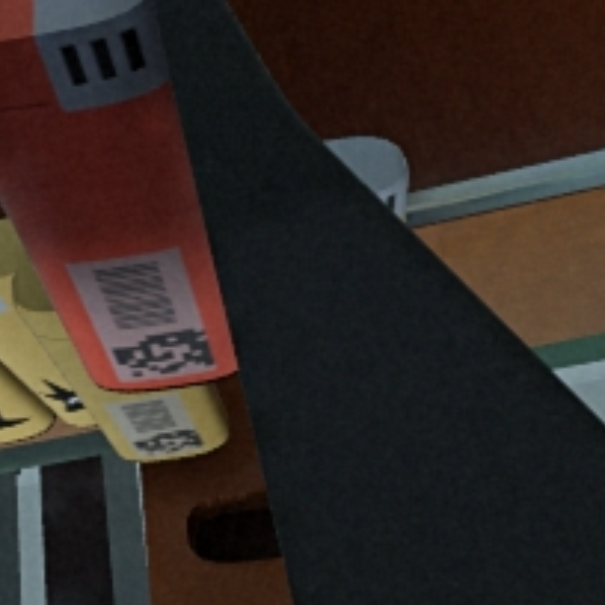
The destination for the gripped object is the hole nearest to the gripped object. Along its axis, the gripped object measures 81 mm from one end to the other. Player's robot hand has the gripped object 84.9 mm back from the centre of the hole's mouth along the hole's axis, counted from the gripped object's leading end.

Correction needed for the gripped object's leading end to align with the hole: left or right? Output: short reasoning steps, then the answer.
Leading end at (169, 353), hole at (250, 526)
Gap along the axis ≈ 84.9 mm
Pushed straight in, it lands at (225, 498)
Its miss has a component of 22.5 px left
Scale that way ≈ 4.89 px/mm
Offset = 22.5 / 4.89 = 4.6 mm
Answer: right
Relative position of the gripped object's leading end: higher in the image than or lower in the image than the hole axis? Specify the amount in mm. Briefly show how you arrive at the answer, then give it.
Leading end at (169, 353), hole at (250, 526)
Gap along the axis ≈ 84.9 mm
Pushed straight in, it lands at (225, 498)
Its miss has a component of 28.5 px up in the image
Scale that way ≈ 5.5 px/mm
Offset = 28.5 / 5.5 = 5.2 mm
Answer: 5.2 mm higher
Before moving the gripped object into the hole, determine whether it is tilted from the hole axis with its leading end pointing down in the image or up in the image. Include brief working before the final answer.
Leading end at (169, 353)
50 mm back along its center line: (99, 166)
If it were straight, that would be at (110, 198)
The difference has a component of 34.0 px up in the image
At about 7.86 px/mm, that's 34.0 / 7.86 = 4.3 mm
Its rear end leans asin(4.3 / 50) = 5° that way, so its leading end points down in the image
Answer: down
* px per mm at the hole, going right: 4.9
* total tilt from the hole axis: 5 deg
